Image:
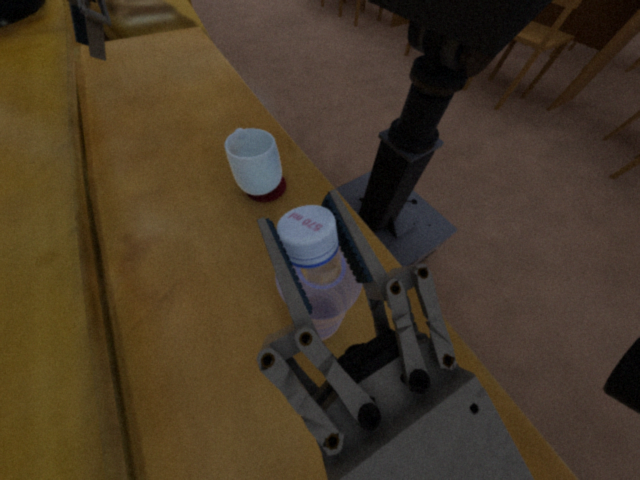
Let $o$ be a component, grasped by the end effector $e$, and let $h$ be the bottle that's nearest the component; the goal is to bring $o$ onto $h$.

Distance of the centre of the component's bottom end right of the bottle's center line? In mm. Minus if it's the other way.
-5.5
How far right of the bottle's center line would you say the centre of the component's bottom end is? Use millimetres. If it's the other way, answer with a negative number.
-5.5
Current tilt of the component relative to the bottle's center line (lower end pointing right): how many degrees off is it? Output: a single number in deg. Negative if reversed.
9
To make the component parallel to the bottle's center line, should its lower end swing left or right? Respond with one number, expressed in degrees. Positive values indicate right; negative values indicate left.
-9
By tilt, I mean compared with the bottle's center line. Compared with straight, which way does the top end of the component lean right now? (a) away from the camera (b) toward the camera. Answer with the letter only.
a
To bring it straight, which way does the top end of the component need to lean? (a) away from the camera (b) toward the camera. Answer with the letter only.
b
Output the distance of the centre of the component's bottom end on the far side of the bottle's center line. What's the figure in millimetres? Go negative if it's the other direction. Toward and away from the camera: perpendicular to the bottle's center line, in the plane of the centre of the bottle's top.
2.5
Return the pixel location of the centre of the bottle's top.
(320, 255)
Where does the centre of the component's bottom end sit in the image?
(311, 247)
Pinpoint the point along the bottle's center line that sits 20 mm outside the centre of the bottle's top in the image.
(320, 240)
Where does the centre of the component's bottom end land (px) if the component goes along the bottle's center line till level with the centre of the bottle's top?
(311, 252)
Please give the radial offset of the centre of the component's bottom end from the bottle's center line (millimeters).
6.0 mm
